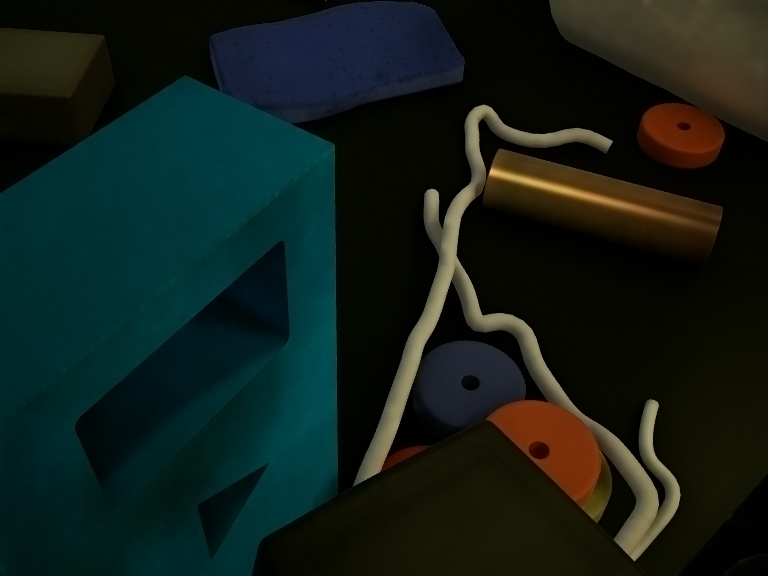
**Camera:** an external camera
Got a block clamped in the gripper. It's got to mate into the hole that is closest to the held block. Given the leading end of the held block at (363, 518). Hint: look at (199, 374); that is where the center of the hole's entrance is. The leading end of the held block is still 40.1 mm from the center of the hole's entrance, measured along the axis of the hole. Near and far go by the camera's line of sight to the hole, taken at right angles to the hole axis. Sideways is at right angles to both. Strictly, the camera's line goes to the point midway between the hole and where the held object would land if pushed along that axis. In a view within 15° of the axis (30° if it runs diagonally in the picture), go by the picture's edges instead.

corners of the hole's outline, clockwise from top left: (73, 422), (284, 237), (291, 339), (112, 517)
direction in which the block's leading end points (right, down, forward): [-0.61, -0.60, 0.51]
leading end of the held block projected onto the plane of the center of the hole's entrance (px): (192, 406)
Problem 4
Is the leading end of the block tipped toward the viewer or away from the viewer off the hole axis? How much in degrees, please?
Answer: 7 deg away
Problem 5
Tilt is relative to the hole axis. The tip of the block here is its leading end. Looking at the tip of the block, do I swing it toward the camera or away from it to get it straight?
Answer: Toward
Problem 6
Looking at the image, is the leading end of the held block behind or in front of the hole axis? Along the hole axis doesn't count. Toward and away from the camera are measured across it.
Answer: behind
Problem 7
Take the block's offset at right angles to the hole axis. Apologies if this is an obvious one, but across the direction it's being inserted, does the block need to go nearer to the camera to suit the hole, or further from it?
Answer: nearer
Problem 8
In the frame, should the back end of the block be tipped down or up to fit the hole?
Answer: up
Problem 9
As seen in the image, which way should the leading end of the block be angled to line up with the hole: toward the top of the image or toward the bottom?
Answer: bottom
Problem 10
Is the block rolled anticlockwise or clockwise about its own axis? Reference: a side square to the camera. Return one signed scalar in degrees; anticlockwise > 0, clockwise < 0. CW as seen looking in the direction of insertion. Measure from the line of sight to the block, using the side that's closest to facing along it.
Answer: -31
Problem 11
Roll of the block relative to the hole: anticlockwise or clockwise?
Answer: clockwise
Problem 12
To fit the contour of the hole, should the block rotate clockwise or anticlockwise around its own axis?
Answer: anticlockwise
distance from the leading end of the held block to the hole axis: 7 mm
